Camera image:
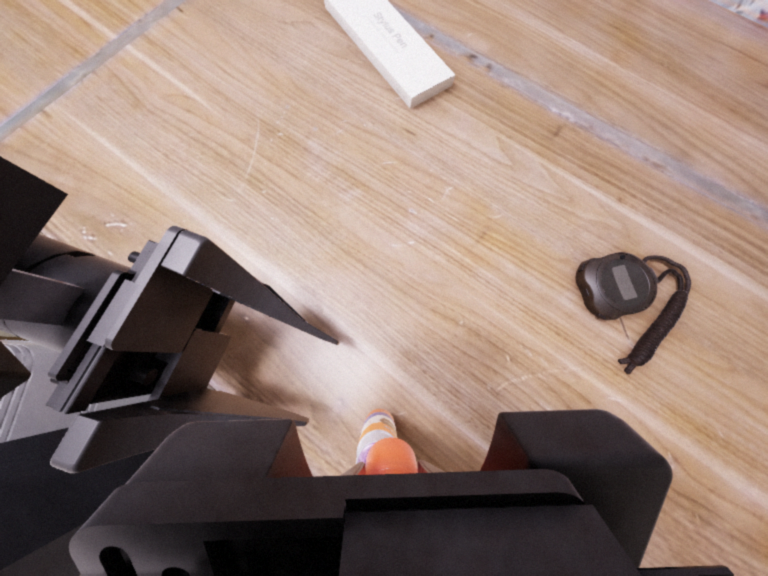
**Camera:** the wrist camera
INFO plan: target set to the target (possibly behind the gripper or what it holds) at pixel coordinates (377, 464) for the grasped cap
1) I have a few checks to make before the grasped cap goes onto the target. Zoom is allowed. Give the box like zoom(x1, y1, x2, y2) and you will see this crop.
zoom(300, 390, 420, 510)
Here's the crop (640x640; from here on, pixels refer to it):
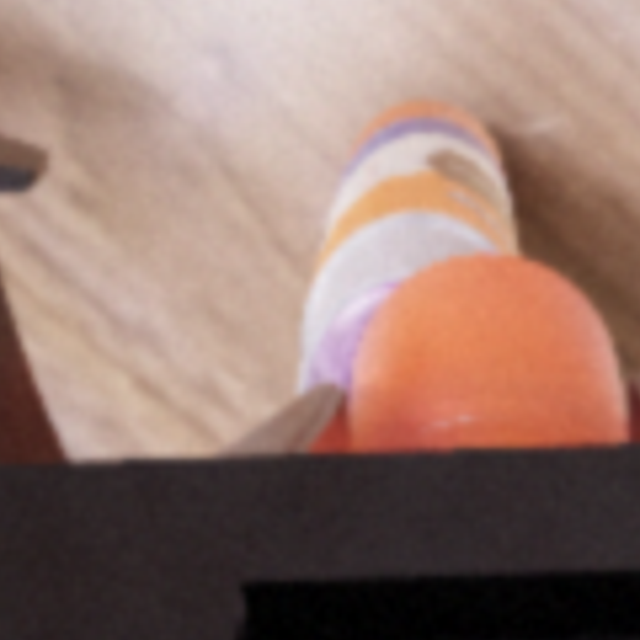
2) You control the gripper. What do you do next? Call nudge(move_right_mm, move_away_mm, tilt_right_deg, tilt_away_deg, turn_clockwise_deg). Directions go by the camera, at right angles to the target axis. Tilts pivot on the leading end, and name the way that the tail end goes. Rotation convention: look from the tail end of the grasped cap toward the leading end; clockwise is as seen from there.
nudge(-7.3, 2.6, 0, -13, 0)
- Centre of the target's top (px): x=414, y=399
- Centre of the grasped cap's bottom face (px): x=484, y=386
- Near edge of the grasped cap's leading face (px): x=482, y=251
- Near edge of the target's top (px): x=412, y=269
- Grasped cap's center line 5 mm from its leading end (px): x=486, y=416
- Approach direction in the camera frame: [-0.01, 0.23, 0.97]
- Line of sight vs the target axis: 18°
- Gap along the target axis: 4.7 mm
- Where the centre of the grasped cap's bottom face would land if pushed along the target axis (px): x=483, y=369
